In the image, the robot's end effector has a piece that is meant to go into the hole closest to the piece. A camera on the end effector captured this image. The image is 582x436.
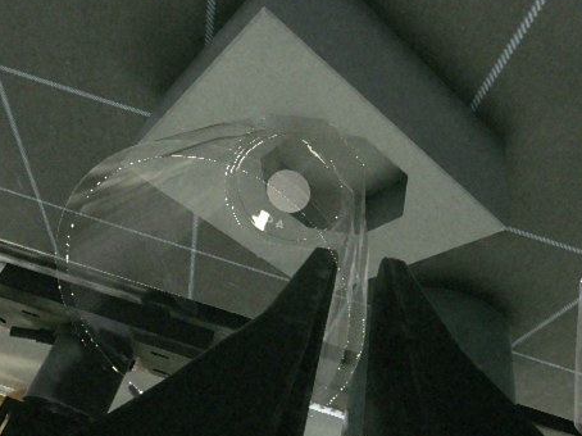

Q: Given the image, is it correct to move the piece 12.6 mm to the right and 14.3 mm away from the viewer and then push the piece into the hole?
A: No. Swing the piece's rear end 7 deg to the right and 28 deg away from the viewer, pivoting on its leading end. Then make that move, and slide it straight in.
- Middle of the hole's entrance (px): (332, 187)
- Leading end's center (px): (294, 184)
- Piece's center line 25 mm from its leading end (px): (270, 213)
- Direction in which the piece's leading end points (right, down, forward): [0.27, -0.36, 0.89]
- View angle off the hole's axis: 49 deg
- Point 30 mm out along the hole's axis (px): (314, 255)
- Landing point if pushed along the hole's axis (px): (305, 150)
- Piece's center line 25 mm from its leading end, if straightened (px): (273, 248)
